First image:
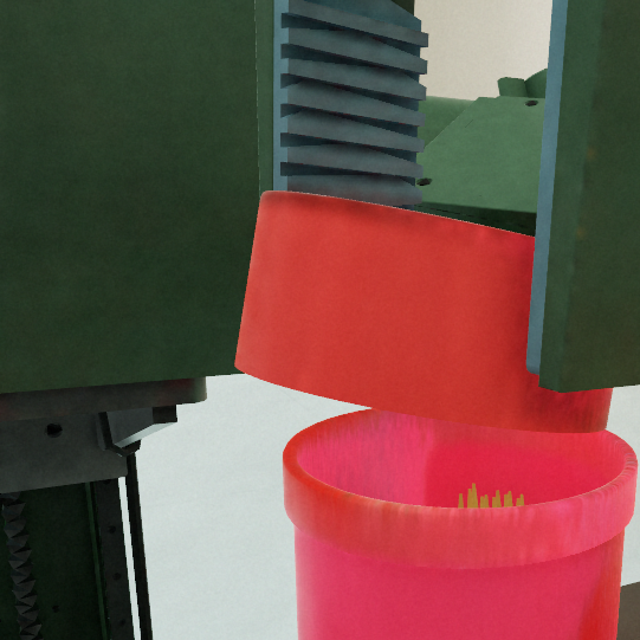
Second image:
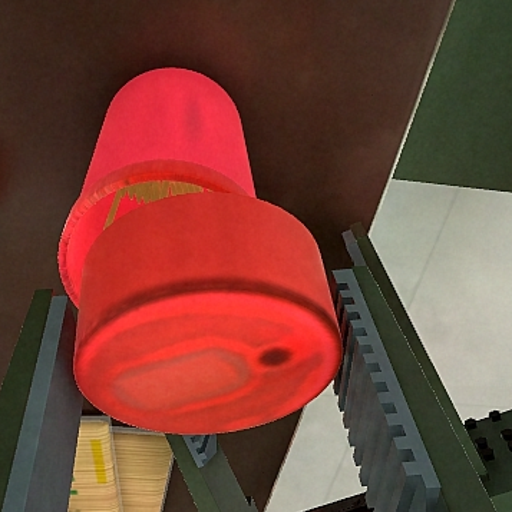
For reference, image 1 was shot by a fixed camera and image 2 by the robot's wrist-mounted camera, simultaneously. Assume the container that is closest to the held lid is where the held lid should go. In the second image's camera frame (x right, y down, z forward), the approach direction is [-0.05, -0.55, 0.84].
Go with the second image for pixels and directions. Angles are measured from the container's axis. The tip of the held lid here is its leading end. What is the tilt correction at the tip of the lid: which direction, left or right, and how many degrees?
Right, 2°
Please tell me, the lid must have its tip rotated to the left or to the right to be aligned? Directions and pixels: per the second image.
To the right.
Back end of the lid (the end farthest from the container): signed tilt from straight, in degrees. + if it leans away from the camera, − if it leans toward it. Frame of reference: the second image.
12°
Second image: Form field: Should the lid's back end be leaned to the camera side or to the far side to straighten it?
The back end should be leaned 12° to the camera side.
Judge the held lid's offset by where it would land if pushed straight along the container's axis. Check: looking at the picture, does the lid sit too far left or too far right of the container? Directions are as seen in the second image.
Too far right
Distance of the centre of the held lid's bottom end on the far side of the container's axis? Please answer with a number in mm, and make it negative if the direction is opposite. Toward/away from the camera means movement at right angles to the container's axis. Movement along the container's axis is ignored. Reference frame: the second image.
-0.8
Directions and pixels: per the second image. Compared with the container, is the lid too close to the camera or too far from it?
Too close
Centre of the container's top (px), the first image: [465, 447]
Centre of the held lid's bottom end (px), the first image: [428, 393]
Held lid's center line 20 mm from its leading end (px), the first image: [452, 250]
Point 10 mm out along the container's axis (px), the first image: [467, 376]
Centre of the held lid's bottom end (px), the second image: [203, 282]
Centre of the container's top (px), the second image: [166, 269]
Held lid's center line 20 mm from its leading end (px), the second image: [209, 362]
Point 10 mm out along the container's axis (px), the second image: [165, 297]
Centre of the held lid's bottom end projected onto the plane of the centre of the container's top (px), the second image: [203, 266]
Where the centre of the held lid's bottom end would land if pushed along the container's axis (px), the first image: [428, 432]
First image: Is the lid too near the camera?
No
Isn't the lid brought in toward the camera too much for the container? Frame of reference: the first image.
No
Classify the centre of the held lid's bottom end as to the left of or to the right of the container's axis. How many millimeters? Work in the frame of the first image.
Left, 5.2 mm
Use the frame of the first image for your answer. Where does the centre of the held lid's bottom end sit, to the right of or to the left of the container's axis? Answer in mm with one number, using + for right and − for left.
-5.2
